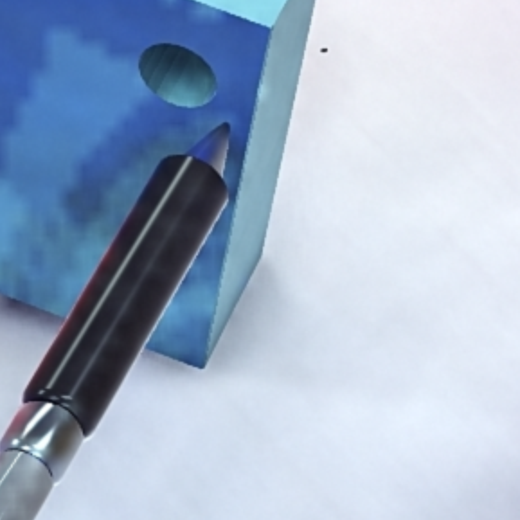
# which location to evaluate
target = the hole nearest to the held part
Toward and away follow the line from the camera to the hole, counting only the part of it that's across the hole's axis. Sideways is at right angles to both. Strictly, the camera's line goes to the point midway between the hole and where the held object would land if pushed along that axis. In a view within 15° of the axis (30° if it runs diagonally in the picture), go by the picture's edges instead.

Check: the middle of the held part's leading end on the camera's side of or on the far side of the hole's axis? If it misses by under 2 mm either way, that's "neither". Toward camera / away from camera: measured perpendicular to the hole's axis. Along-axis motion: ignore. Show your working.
Leading end at (226, 124), hole at (177, 75)
Gap along the axis ≈ 0.8 mm
Pushed straight in, it lands at (228, 120)
Its miss has a component of 15.6 px away from the camera
Scale that way ≈ 5.26 px/mm
Offset = 15.6 / 5.26 = 3.0 mm
Answer: far side
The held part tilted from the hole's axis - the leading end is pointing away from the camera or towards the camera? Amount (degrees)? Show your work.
If it were straight, the held part would be seen about 48° from end-on
It's seen about 53° from end-on
Its tail end leans 53 - 48 = 5° away from the camera, so its leading end points towards the camera
Answer: towards, 5°
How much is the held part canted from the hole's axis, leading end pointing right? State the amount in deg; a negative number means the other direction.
2
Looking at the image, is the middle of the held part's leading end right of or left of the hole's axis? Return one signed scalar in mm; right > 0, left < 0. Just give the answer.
8.5
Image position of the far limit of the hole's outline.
(164, 100)
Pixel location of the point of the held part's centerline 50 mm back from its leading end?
(60, 409)
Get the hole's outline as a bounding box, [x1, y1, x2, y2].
[138, 43, 217, 107]
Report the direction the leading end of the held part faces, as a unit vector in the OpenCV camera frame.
[0.40, -0.70, 0.60]
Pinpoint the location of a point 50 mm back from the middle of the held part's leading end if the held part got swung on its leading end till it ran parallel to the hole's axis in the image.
(81, 398)
